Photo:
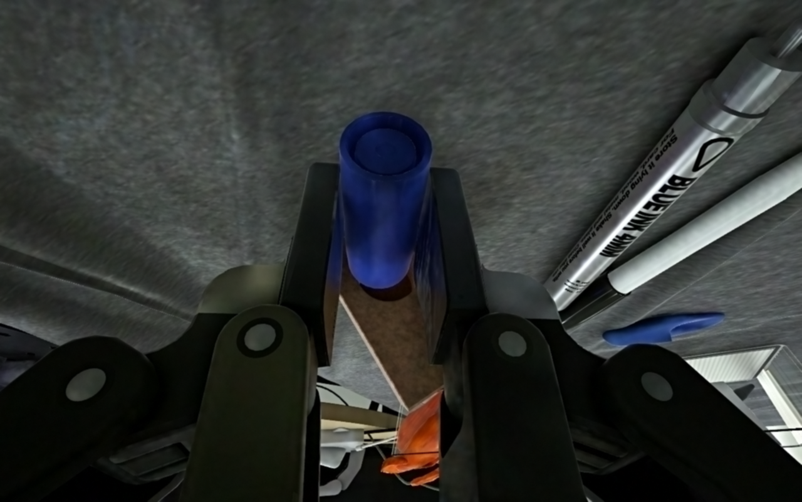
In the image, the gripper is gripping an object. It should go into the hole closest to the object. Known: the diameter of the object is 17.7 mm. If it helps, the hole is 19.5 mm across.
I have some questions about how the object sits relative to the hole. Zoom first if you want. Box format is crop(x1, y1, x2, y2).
crop(230, 120, 490, 380)
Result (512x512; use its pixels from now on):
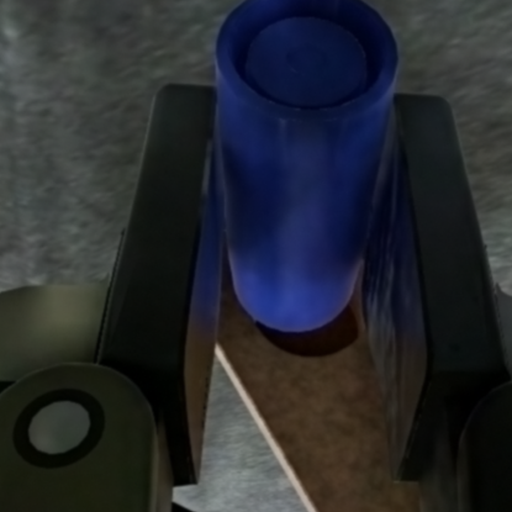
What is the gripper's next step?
Tilt the object's tail end 10 deg to the near side, pivoting on its leading end. Move the object 2.8 mm right. Then guide it straight in.
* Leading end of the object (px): (293, 277)
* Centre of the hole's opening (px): (311, 293)
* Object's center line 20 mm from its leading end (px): (298, 203)
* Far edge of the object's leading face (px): (299, 225)
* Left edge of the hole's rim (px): (248, 287)
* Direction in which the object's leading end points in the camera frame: [-0.08, 0.47, 0.88]
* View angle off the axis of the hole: 15 deg
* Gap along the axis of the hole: 8.3 mm
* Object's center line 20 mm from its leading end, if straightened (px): (296, 229)
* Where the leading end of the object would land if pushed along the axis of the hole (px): (293, 293)
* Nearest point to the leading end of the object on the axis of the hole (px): (314, 278)
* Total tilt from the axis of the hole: 10 deg
